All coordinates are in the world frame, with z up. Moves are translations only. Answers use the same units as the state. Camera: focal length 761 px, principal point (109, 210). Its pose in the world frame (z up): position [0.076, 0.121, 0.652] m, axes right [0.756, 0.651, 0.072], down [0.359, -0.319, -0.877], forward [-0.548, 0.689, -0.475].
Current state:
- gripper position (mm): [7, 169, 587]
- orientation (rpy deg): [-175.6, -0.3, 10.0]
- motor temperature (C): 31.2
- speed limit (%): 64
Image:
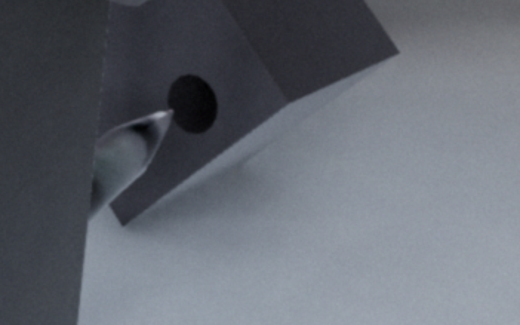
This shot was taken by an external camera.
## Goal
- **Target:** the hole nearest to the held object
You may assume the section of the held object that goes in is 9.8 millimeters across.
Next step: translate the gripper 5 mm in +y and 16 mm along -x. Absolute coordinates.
[-9, 174, 587]
